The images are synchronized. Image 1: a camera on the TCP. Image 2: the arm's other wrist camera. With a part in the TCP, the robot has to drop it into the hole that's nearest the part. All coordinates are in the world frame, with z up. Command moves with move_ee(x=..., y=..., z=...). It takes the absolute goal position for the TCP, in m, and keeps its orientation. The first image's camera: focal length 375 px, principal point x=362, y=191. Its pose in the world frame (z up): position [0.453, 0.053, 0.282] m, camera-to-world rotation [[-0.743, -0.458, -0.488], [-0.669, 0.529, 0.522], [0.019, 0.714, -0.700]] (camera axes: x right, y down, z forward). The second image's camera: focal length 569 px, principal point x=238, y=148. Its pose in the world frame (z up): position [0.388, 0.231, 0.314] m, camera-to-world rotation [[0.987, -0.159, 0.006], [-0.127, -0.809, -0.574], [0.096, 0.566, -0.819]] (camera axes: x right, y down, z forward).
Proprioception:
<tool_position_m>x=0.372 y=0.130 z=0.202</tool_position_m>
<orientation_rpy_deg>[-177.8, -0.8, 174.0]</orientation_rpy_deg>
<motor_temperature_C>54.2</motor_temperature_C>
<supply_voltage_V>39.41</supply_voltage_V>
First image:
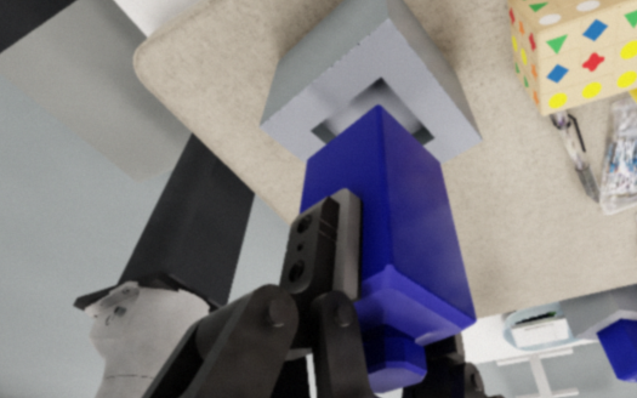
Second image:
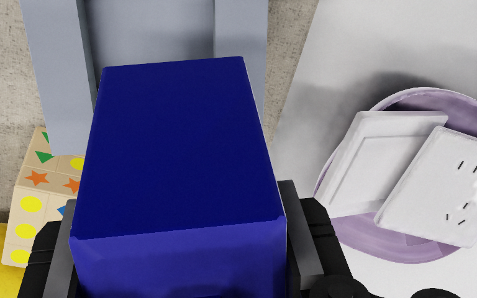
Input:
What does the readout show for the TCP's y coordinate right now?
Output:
0.130
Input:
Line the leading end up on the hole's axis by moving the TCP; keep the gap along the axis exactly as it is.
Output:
move_ee(x=0.363, y=0.138, z=0.202)
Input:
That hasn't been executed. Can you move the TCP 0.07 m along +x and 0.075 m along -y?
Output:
move_ee(x=0.442, y=0.055, z=0.202)
